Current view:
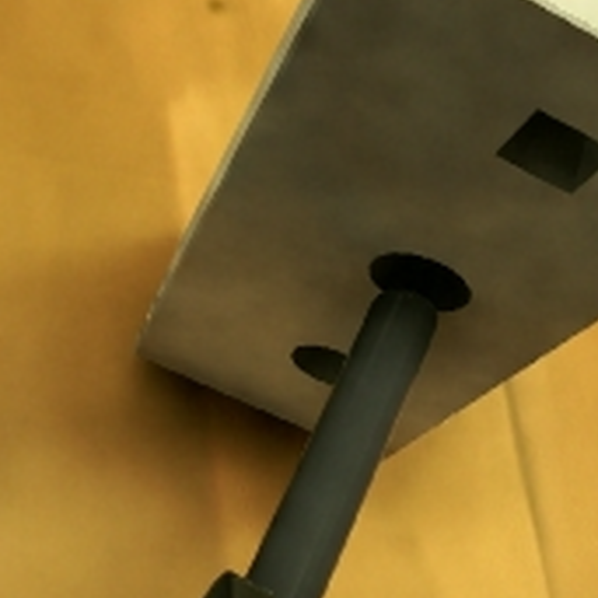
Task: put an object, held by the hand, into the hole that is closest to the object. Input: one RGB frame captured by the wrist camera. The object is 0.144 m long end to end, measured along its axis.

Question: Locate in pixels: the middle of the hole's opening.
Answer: (419, 283)
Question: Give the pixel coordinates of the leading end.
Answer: (409, 304)
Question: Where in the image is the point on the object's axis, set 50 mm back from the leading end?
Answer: (293, 573)
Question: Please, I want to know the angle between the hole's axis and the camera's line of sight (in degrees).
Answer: 61°
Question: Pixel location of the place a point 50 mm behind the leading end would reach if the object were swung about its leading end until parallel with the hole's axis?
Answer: (313, 592)
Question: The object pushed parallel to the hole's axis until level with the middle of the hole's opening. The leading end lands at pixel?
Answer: (414, 292)
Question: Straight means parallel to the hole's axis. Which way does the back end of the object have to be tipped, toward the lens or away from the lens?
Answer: Away from the lens
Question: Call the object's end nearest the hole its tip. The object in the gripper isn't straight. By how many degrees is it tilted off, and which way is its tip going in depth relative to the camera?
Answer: 6°, tip away from the camera
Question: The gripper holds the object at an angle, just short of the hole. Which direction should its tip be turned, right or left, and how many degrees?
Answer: Left, 4 degrees
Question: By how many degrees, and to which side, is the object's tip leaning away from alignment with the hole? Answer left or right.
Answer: 4 degrees, right
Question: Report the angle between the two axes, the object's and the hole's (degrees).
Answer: 7°
